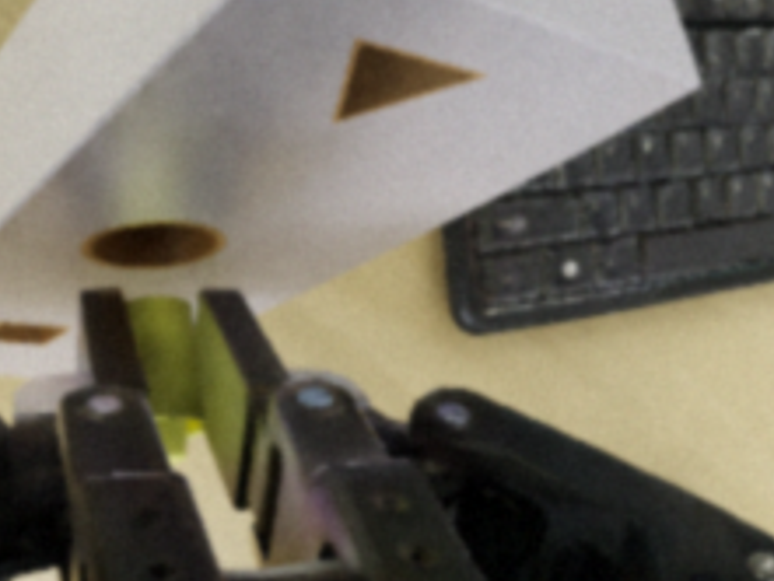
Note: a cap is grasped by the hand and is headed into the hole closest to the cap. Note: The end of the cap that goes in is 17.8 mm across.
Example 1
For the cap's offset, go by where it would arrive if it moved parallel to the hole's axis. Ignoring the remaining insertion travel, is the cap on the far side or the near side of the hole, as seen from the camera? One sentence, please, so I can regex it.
It is on the far side.

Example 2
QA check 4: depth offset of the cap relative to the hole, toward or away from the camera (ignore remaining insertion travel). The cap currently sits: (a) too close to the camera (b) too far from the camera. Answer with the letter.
b

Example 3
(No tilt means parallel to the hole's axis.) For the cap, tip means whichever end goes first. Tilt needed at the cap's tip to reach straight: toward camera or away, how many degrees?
Toward, 5°

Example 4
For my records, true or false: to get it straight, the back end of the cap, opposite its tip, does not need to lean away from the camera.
False
